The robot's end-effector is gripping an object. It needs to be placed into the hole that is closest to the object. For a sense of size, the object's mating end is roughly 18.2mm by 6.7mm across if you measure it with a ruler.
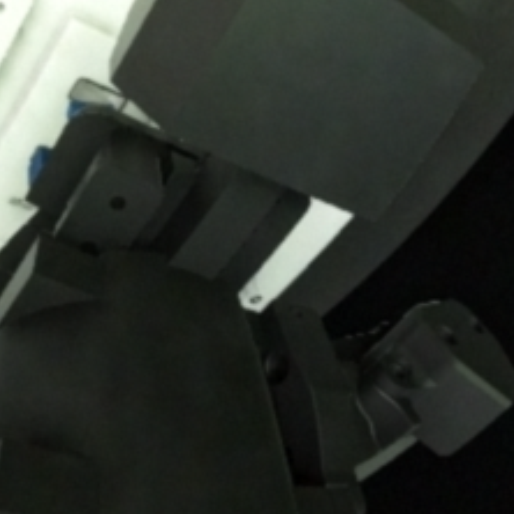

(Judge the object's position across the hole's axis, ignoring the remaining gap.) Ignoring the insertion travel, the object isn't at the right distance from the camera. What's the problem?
It's too far from the camera.
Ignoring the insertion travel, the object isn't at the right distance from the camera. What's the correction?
Bring it closer to the camera.
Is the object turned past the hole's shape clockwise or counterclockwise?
counterclockwise
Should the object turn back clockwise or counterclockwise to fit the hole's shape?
clockwise
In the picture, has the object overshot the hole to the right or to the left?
It has overshot to the left.
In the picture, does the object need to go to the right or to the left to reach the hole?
It needs to go to the right.
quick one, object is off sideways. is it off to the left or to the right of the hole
to the left
